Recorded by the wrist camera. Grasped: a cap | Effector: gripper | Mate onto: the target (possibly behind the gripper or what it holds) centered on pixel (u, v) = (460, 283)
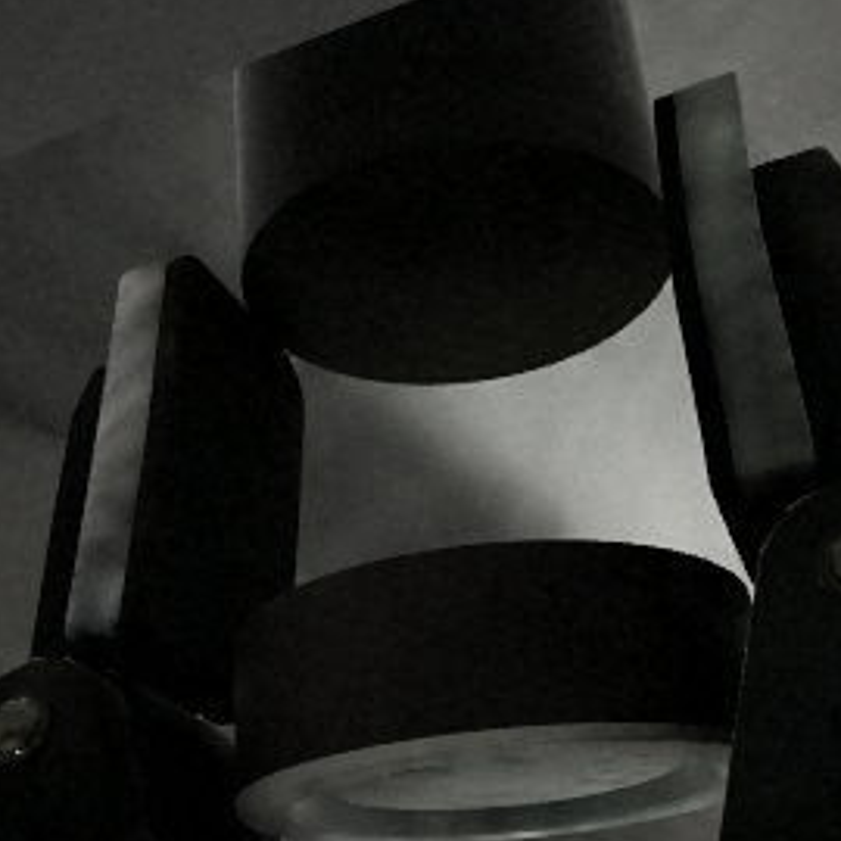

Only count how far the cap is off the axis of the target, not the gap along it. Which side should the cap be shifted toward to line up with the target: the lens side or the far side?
the far side
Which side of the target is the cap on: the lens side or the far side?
the lens side
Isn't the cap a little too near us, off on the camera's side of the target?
Yes
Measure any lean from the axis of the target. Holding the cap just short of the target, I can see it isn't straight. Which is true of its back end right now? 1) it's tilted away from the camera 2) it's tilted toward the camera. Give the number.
2
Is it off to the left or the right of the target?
left
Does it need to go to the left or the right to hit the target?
right
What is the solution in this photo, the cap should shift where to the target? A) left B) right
B
